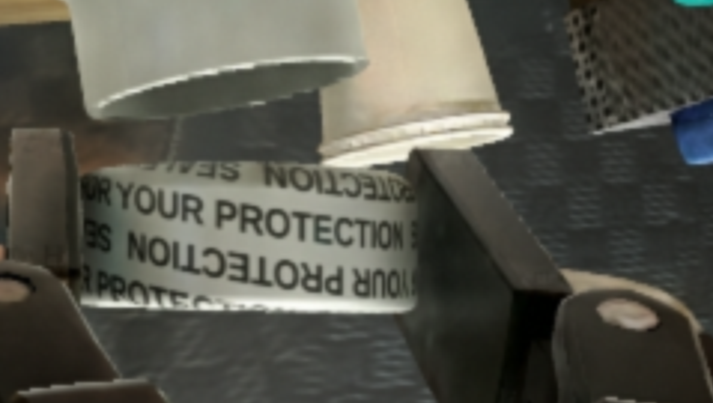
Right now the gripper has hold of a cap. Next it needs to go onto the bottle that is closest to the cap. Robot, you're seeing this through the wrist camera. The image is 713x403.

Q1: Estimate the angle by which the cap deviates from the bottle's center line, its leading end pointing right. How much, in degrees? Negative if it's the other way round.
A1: 10
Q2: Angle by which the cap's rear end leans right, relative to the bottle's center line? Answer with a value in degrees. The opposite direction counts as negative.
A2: -10
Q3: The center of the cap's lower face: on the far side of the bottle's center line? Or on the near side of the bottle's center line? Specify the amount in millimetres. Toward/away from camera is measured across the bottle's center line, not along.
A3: Hard to tell from this view: somewhere between 4.0 mm to the far side and 15.0 mm to the far side. A closer look or another angle would help.
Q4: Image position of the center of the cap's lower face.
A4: (239, 176)
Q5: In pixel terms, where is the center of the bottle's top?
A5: (226, 91)
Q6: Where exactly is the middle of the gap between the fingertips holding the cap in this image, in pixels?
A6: (230, 212)
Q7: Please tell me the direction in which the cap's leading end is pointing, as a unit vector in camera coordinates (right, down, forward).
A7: [0.02, -0.99, 0.12]
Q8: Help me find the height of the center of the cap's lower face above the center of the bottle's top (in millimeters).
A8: 9.1
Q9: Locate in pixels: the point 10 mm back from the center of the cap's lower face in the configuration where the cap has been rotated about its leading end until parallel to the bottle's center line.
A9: (254, 261)
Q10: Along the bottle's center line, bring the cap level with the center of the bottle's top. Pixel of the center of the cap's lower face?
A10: (226, 99)
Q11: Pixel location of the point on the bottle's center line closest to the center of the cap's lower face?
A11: (240, 171)
